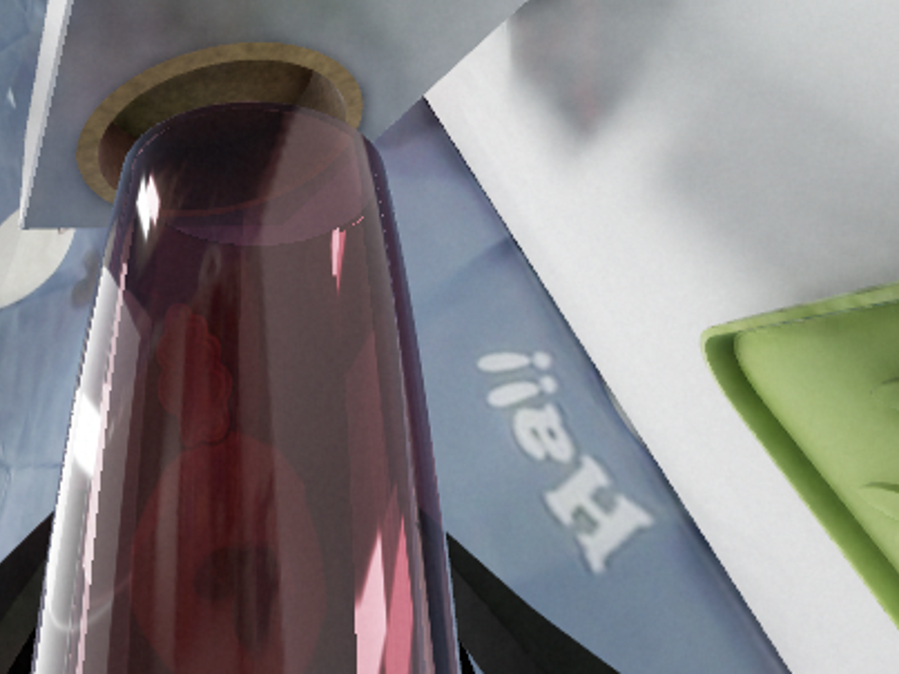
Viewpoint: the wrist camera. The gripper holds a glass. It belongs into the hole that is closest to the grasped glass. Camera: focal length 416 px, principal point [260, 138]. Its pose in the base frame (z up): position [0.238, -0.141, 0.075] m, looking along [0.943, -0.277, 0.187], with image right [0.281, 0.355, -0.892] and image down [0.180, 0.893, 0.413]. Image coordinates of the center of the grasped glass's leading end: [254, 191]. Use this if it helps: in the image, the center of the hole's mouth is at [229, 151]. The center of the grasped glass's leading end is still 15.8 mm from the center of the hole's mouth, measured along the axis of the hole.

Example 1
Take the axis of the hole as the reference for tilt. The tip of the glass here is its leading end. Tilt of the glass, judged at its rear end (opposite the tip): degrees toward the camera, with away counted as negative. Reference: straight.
7°
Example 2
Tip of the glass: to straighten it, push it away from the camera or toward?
Toward
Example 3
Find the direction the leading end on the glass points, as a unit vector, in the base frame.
[0.47, -0.86, -0.20]
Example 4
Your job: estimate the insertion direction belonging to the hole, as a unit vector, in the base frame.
[0.30, -0.95, 0.00]
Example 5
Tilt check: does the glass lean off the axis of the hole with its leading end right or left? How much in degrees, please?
14° right
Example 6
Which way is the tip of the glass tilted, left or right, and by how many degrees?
Right, 14 degrees
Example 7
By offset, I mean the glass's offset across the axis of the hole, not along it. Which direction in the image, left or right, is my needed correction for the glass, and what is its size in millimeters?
Left, 4 mm
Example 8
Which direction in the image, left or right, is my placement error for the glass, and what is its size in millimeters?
Right, 4 mm
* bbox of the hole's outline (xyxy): [98, 59, 345, 210]
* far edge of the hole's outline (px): [244, 202]
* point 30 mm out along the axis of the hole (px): [252, 239]
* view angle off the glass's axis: 57°
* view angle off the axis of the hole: 57°
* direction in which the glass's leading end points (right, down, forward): [0.00, -0.76, 0.64]
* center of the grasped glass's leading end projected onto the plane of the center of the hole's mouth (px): [242, 148]
